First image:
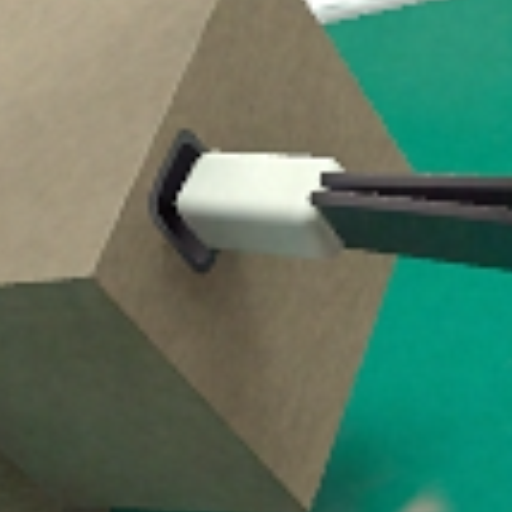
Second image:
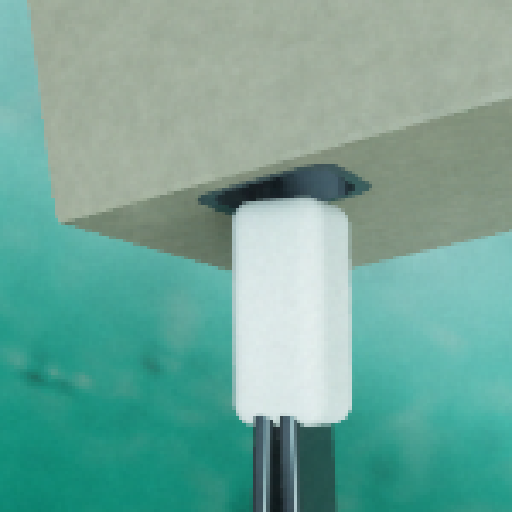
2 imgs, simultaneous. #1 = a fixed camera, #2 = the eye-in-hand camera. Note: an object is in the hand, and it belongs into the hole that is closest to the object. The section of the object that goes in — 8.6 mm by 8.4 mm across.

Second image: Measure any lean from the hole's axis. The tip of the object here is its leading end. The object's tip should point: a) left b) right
a

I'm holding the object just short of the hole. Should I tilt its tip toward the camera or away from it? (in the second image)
Away from the camera.

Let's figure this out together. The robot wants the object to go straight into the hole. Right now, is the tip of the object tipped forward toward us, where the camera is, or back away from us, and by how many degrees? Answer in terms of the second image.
Forward toward us, 5 degrees.
